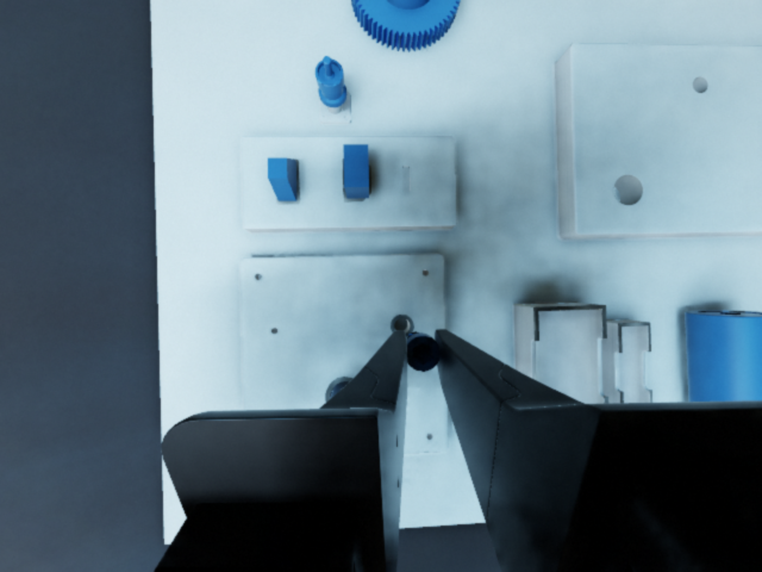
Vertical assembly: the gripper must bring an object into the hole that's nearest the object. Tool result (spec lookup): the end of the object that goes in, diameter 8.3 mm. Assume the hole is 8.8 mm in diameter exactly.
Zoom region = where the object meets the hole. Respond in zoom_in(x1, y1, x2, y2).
zoom_in(340, 280, 460, 400)
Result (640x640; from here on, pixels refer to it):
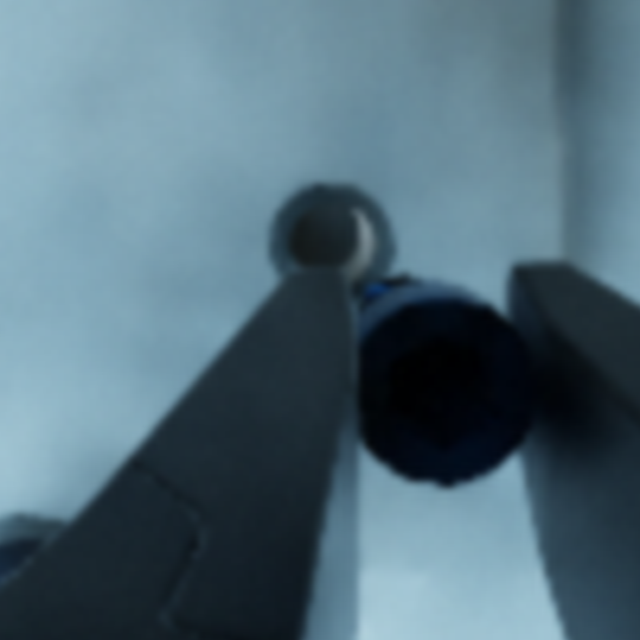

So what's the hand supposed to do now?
Tilt the object's rear end 5° to the right, pivoting on its leading end. Move the object 3.4 mm to the left and 3.4 mm toward the top of the picture. Then slide it straight in.

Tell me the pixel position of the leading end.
x=403, y=321

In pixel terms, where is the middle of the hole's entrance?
x=331, y=245

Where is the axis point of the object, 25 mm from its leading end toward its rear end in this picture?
x=437, y=382

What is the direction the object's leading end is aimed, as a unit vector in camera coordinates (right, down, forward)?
[0.03, 0.03, 1.00]

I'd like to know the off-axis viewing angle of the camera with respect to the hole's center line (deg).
11°

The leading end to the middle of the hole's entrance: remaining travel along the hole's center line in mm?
Can't tell exactly when looking along the axis: probably 10 to 26 mm. A side view would help.

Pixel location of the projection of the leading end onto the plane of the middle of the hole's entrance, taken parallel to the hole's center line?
x=364, y=278

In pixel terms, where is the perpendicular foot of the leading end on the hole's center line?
x=364, y=283
